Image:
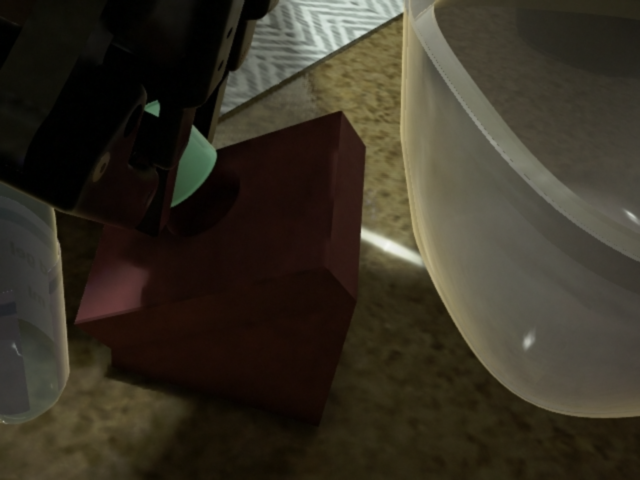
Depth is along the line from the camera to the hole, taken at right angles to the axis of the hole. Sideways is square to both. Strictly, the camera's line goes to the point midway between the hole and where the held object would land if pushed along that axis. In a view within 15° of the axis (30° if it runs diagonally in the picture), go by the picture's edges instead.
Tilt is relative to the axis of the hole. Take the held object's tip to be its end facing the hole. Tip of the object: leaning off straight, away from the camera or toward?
Toward
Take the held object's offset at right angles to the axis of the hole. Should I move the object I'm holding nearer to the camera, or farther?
I should move it nearer.
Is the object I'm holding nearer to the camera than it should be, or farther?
It's farther than it should be.
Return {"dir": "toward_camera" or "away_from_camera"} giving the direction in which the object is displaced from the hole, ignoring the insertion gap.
{"dir": "away_from_camera"}
